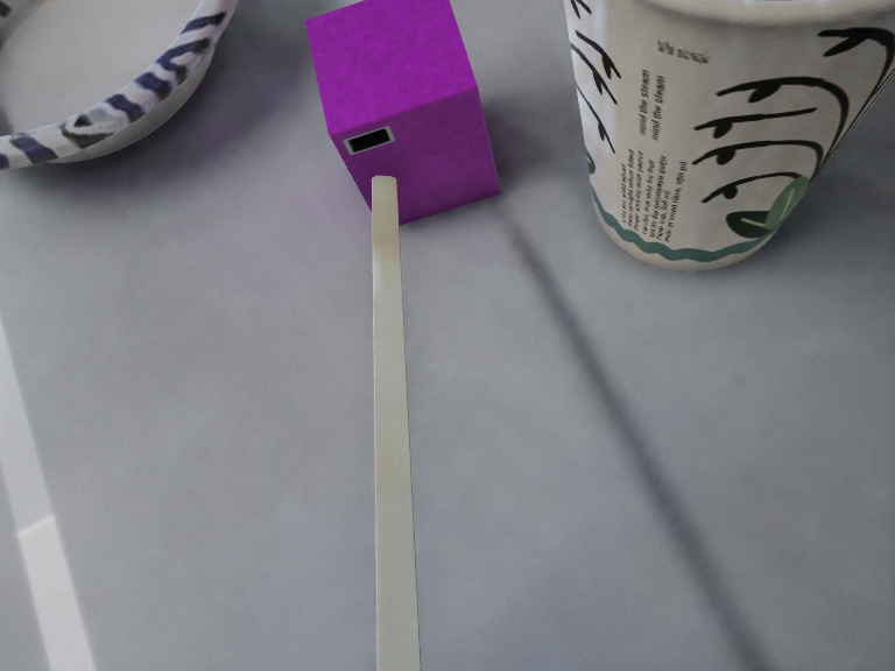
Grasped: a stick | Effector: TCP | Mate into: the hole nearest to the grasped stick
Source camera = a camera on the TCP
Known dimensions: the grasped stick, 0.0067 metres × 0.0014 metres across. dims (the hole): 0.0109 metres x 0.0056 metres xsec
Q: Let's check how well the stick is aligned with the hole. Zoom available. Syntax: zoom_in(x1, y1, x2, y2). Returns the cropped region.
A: zoom_in(260, 70, 440, 250)
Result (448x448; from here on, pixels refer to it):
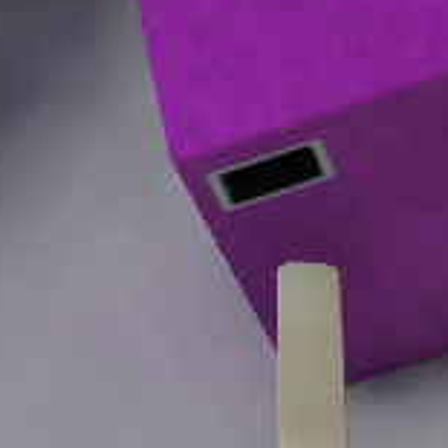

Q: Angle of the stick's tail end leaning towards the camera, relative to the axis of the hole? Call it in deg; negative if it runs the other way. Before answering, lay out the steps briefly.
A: If it were straight, the stick would be seen about 53° from end-on
It's seen about 36° from end-on
Its tail end leans 53 - 36 = 17° nearer to the camera, so its leading end points further from the camera
=> 17

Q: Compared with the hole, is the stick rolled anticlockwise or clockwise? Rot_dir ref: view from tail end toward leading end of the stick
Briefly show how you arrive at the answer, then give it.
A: Across its leading end, its midline runs from (278,266) to (338,267)
Matched to the hole, that would run from (279,274) to (336,259)
So it's rolled about 19° clockwise
=> clockwise

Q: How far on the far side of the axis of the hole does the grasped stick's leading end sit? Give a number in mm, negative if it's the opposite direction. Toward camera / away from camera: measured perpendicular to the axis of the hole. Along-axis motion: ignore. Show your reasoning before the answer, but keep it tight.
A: Leading end at (308,267), hole at (271,175)
Gap along the axis ≈ 12.3 mm
Pushed straight in, it lands at (287,179)
Its miss has a component of 7.0 px further from the camera
Scale that way ≈ 6.01 px/mm
Offset = 7.0 / 6.01 = 1.2 mm
=> 1.2

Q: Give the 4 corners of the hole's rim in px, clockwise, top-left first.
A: (217,175), (311,144), (324,175), (233,205)

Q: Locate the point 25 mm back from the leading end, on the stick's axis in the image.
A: (312,417)

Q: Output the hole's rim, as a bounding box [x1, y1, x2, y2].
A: [217, 144, 324, 205]

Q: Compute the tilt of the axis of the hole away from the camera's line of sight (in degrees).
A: 50°

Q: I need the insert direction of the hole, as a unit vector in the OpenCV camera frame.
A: [-0.23, -0.89, 0.40]

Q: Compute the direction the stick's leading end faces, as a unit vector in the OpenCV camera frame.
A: [-0.08, -0.75, 0.66]
